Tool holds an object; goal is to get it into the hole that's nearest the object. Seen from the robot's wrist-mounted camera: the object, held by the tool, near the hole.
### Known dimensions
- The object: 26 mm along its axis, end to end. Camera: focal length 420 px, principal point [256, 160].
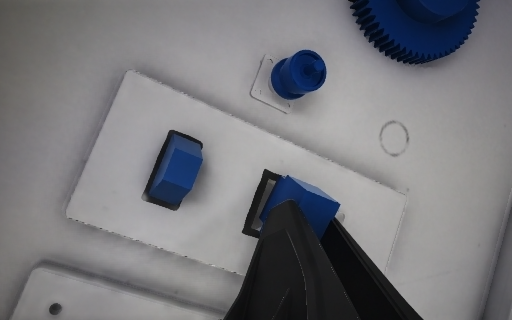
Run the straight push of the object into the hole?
No. Swing the object's tail end 16 deg up in the image, pivoting on its leading end. Move the object 3.0 mm down in the image and 0.7 mm towards the camera. Then push it straight in.
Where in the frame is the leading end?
[278, 200]
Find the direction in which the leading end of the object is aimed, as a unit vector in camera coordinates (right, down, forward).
[-0.27, -0.24, 0.93]
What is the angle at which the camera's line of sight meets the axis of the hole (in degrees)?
23
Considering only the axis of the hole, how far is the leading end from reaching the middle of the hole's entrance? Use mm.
2.8 mm
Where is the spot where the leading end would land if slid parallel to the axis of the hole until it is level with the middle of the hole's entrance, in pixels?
[275, 199]
